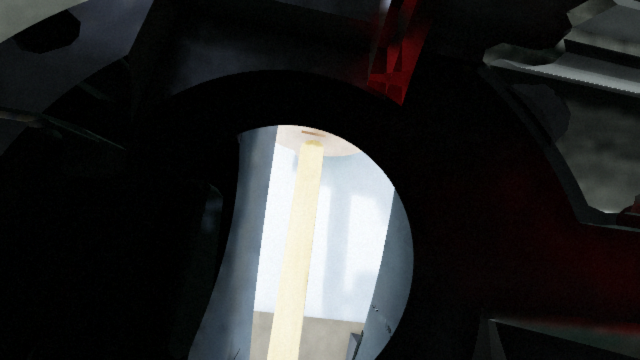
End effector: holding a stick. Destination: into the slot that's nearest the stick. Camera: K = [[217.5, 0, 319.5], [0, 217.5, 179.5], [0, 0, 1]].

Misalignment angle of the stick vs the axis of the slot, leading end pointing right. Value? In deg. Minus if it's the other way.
-1
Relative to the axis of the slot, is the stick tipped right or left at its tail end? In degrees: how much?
right, 1 degree
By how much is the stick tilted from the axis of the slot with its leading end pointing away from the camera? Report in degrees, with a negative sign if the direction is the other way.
2
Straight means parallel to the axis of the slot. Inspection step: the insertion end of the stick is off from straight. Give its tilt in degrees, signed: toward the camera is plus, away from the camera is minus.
-2°
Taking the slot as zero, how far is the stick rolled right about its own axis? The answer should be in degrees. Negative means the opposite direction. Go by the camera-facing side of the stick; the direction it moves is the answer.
-15
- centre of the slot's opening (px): (313, 134)
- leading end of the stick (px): (313, 140)
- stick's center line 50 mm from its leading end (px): (297, 253)
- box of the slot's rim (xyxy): [301, 130, 326, 137]
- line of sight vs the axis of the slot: 64 degrees
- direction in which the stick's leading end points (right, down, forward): [0.12, -0.95, 0.27]
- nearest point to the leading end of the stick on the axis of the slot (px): (312, 140)
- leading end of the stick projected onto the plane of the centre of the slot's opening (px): (314, 134)
